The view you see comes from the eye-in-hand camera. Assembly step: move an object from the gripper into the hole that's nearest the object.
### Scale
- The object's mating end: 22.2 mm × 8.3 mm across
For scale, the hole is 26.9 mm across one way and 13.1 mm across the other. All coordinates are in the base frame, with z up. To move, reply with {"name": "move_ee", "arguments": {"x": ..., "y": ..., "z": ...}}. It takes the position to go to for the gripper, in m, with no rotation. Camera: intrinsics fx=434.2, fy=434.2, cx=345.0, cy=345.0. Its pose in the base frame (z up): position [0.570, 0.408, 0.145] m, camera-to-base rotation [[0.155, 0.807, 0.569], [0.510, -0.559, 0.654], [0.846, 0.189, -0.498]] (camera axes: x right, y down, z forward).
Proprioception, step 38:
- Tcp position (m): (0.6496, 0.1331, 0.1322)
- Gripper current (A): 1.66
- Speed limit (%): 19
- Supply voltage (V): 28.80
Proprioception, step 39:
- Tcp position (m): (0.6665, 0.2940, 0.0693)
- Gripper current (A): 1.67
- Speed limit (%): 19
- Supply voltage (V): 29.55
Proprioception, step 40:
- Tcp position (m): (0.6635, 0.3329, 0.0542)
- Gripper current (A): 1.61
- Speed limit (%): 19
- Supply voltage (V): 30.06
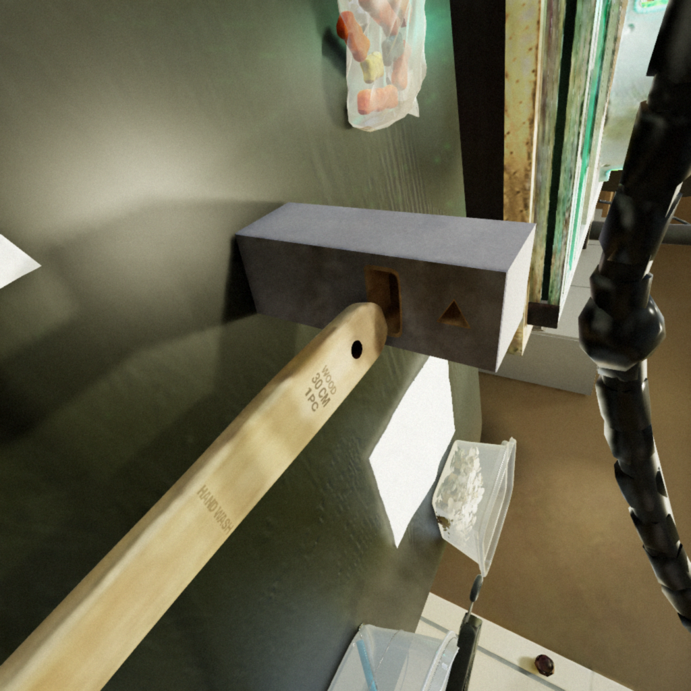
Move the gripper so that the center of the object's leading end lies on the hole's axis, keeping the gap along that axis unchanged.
{"name": "move_ee", "arguments": {"x": 0.6604, "y": 0.3329, "z": 0.0547}}

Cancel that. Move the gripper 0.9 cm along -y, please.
{"name": "move_ee", "arguments": {"x": 0.6635, "y": 0.3239, "z": 0.0542}}
